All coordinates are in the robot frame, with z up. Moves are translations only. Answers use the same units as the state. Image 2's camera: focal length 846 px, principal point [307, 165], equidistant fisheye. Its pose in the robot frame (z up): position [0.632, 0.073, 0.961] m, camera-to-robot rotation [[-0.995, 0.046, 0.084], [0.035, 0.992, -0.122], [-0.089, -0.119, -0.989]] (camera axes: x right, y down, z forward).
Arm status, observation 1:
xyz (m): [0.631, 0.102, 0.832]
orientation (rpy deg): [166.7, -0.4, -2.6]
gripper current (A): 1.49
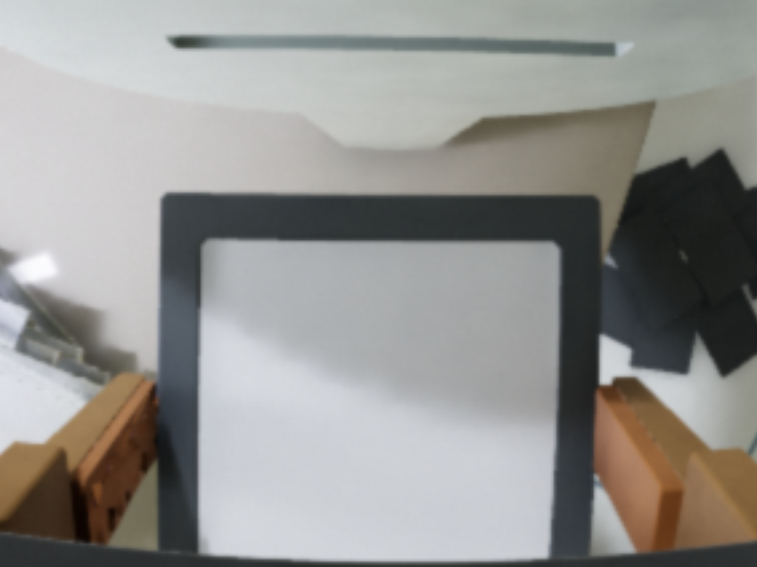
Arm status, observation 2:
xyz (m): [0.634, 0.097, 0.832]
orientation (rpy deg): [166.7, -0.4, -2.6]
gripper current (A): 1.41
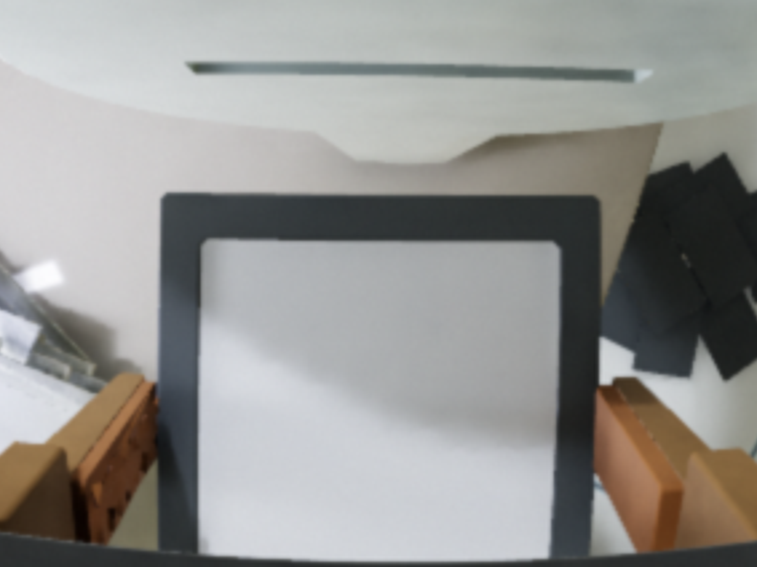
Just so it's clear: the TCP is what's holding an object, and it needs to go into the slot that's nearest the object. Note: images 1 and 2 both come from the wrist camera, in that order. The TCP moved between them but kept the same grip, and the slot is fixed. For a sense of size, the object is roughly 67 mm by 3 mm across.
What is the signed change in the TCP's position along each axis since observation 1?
[0.003, -0.005, 0.000]
